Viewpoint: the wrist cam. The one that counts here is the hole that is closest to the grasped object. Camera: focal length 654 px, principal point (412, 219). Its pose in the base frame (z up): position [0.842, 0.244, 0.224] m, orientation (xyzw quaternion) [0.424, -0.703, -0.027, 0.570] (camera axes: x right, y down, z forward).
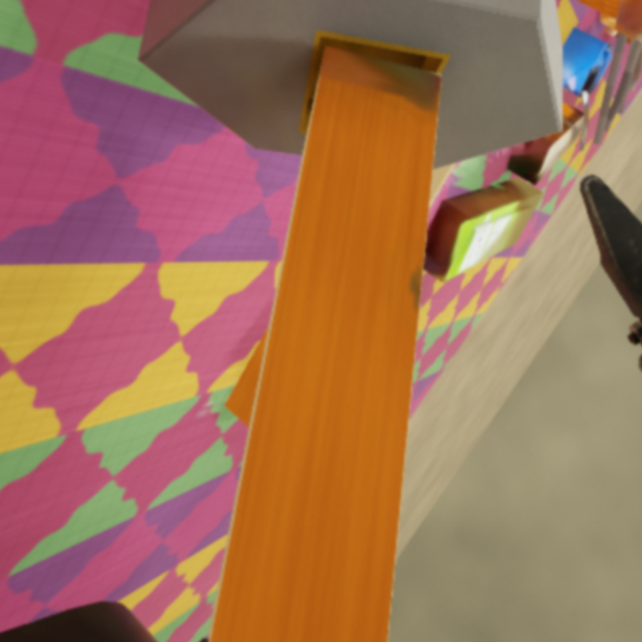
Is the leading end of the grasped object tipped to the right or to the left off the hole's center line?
right
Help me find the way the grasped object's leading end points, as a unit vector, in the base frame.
[0.16, -0.83, -0.54]
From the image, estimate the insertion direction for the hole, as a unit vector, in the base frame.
[0.32, -0.78, -0.54]
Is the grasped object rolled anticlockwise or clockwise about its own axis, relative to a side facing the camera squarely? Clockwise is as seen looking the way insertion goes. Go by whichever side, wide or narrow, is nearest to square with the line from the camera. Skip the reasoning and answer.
clockwise
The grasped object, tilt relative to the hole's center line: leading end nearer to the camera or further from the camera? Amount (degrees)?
further, 9.1°
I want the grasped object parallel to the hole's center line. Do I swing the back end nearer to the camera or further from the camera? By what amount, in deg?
further, 9.1°
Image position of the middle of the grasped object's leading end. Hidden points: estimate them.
(363, 119)
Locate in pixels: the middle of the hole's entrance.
(363, 99)
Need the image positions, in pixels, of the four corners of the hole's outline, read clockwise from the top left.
(320, 36), (443, 59), (395, 144), (302, 130)
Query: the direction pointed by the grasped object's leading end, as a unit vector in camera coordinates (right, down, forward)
[0.10, -0.90, 0.43]
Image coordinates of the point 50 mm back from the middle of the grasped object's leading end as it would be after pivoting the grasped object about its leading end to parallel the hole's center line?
(351, 248)
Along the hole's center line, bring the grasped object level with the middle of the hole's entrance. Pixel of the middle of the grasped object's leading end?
(365, 99)
